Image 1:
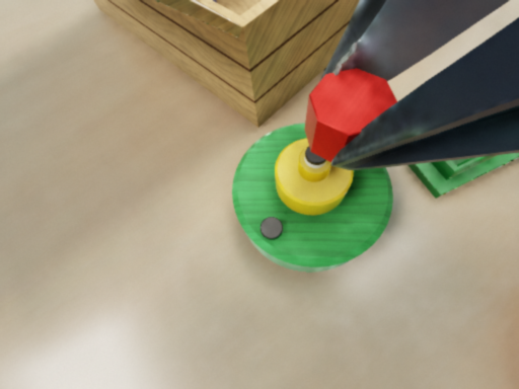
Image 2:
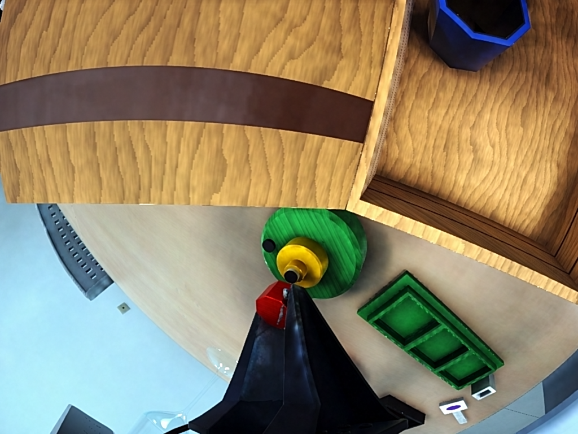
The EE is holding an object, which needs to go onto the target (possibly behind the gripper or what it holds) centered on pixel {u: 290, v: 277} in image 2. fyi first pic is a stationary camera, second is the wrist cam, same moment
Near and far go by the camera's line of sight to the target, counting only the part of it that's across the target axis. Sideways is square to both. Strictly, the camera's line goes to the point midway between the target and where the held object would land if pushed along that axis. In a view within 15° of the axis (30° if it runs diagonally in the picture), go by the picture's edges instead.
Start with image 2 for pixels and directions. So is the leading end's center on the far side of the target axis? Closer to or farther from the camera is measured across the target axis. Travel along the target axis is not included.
Yes

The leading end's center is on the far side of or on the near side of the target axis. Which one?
Far side

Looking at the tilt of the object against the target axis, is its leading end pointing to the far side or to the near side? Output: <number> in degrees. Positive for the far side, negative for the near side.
-0.6
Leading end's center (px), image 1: [340, 135]
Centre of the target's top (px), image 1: [317, 152]
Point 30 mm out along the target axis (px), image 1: [333, 82]
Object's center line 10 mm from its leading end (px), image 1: [348, 112]
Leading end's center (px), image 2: [286, 296]
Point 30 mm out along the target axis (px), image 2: [263, 310]
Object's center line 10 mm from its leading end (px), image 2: [277, 307]
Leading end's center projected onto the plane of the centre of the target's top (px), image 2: [294, 285]
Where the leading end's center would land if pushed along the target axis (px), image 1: [333, 153]
